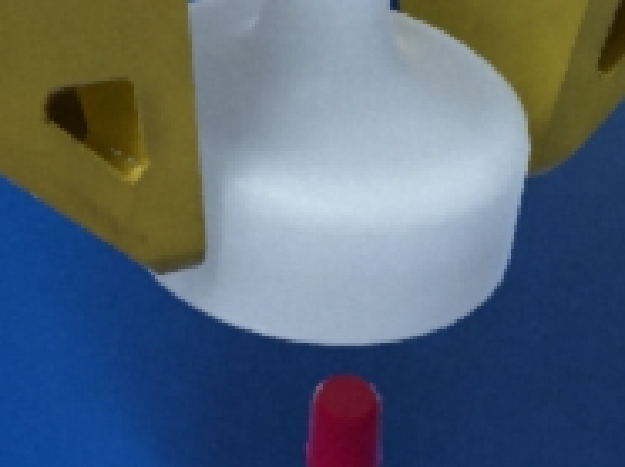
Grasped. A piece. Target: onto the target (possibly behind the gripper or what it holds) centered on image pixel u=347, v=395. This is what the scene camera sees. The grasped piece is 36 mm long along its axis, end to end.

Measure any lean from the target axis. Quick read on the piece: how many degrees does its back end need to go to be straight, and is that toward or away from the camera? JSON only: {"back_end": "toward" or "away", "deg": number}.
{"back_end": "toward", "deg": 6}
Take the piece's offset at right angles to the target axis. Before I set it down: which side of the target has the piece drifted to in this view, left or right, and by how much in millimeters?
Left, 2.9 millimeters
